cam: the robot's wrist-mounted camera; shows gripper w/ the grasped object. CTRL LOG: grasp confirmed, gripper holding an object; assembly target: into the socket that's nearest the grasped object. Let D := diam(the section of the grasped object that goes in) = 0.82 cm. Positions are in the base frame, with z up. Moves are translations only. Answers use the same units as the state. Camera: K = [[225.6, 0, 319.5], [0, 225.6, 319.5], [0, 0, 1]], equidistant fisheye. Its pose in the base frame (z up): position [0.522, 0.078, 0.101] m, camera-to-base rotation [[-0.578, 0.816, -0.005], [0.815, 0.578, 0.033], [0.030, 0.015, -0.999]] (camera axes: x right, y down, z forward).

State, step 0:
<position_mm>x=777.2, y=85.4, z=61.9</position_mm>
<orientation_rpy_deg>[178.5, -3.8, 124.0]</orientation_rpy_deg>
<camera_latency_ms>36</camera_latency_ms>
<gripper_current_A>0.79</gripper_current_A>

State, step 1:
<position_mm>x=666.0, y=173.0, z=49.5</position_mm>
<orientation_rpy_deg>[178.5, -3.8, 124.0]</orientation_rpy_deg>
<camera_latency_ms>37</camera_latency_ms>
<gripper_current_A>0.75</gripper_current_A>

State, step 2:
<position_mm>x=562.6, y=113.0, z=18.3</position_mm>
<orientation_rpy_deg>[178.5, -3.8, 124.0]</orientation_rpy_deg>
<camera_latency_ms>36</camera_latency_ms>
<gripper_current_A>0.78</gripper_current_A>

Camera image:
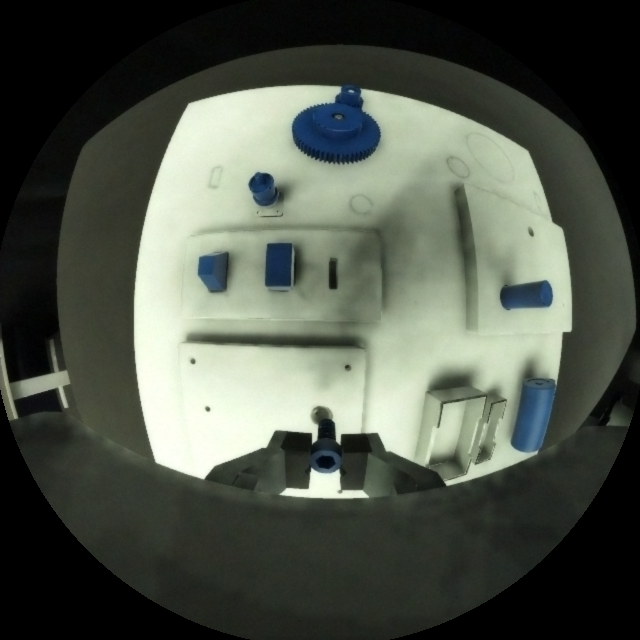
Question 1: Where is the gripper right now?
x=562.6, y=113.0, z=18.3
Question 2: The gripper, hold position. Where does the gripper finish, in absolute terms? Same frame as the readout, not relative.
x=562.6, y=113.0, z=18.3
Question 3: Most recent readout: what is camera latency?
36 ms
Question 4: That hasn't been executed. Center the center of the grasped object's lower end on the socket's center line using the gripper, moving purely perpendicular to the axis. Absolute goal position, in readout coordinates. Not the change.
x=567.1, y=114.1, z=18.3
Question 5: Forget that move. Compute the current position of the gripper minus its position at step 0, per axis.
x=-214.6, y=27.6, z=-43.6
